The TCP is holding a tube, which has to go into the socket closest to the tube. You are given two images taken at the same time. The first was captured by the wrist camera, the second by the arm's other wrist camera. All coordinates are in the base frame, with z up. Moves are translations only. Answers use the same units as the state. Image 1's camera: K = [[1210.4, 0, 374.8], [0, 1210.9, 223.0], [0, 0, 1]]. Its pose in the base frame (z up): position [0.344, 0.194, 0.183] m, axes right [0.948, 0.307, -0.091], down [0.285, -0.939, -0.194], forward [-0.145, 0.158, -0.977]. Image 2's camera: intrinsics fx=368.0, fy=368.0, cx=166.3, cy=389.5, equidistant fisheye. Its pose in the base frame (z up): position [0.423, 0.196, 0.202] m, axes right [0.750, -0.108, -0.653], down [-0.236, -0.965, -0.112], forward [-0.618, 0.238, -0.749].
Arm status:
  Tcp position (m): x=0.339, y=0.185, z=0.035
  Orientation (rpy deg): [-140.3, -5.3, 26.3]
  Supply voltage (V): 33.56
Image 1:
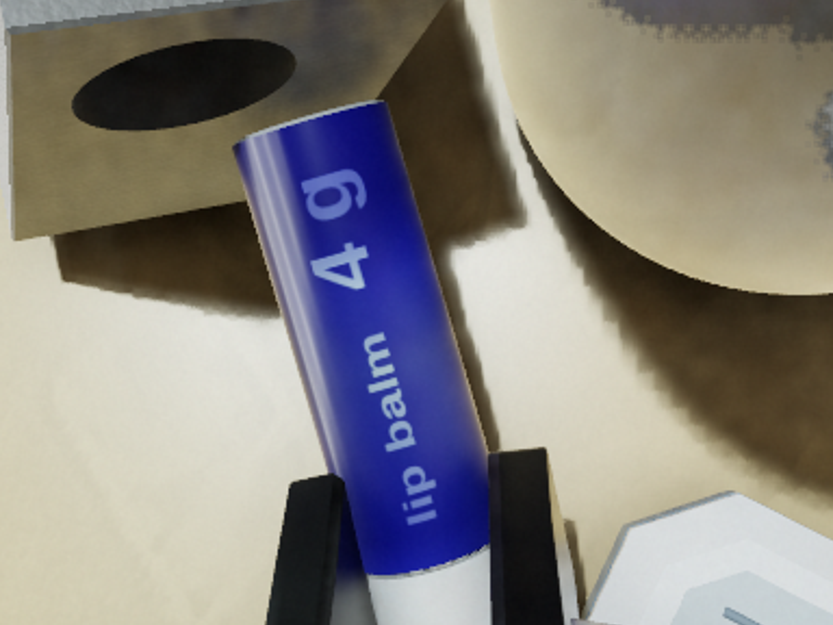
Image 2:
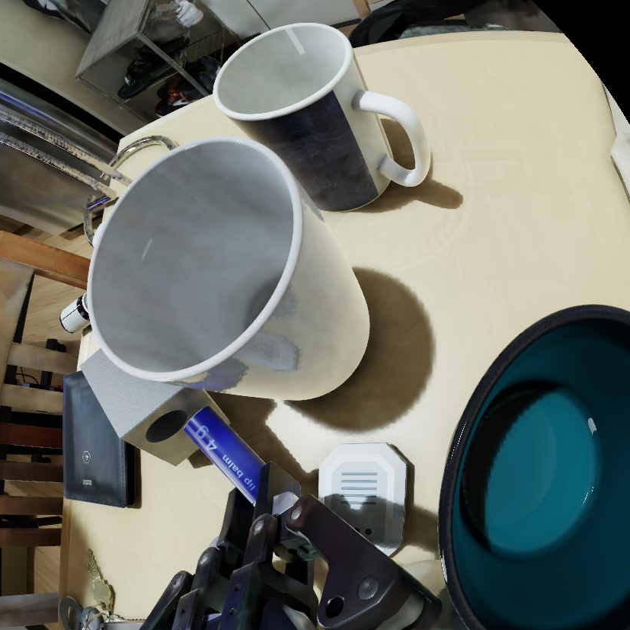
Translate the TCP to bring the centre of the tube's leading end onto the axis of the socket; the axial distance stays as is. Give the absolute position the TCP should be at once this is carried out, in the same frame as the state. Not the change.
x=0.329, y=0.179, z=0.046
